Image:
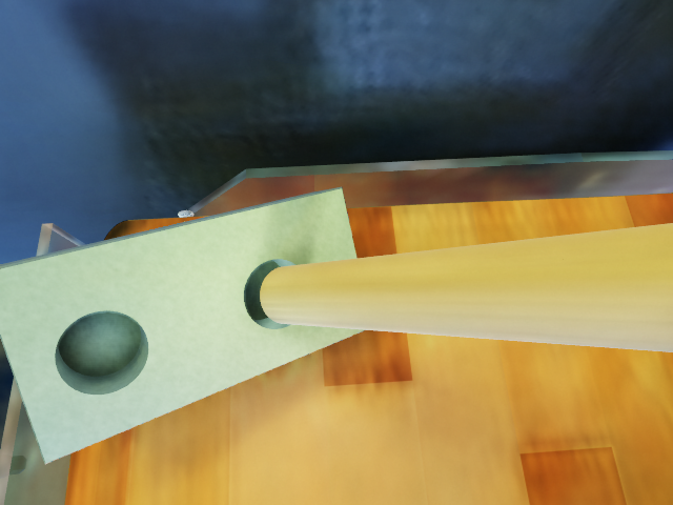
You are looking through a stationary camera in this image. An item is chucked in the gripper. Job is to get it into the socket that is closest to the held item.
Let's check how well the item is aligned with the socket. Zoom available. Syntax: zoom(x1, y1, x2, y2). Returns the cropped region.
zoom(140, 150, 430, 440)
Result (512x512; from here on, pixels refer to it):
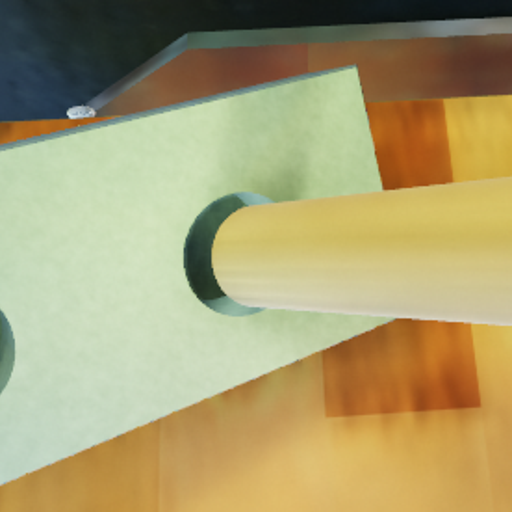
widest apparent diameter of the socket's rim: 125 px
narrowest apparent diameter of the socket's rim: 114 px
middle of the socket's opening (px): (242, 254)
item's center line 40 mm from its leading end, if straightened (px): (401, 298)
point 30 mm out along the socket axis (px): (336, 282)
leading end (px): (254, 255)
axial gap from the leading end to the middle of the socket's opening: 0.0036 m
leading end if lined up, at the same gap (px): (252, 257)
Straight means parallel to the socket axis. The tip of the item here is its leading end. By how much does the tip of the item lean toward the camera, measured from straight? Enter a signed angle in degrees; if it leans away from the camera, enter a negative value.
7.0°
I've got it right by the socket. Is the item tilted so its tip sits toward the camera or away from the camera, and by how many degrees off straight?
Tip toward the camera, 7.0°
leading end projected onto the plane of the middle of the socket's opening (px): (245, 253)
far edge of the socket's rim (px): (296, 270)
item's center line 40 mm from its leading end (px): (447, 256)
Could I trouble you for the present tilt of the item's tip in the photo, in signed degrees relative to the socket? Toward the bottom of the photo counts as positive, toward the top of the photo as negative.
+8.5°
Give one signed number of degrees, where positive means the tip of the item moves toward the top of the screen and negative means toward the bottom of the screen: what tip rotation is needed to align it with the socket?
8.5
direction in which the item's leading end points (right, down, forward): [-0.62, 0.07, 0.78]
